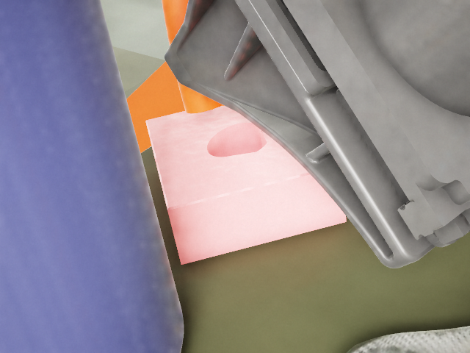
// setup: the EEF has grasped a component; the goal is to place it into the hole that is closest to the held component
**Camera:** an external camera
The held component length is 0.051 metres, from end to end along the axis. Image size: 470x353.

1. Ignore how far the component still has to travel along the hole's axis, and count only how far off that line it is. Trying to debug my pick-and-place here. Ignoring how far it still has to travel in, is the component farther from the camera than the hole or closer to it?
Farther

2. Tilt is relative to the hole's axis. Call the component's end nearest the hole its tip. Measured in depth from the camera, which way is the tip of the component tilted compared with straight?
Toward the camera

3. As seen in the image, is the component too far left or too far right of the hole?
Too far left

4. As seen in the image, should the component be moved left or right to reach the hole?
Right

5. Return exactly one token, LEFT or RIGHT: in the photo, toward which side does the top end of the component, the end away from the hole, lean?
LEFT
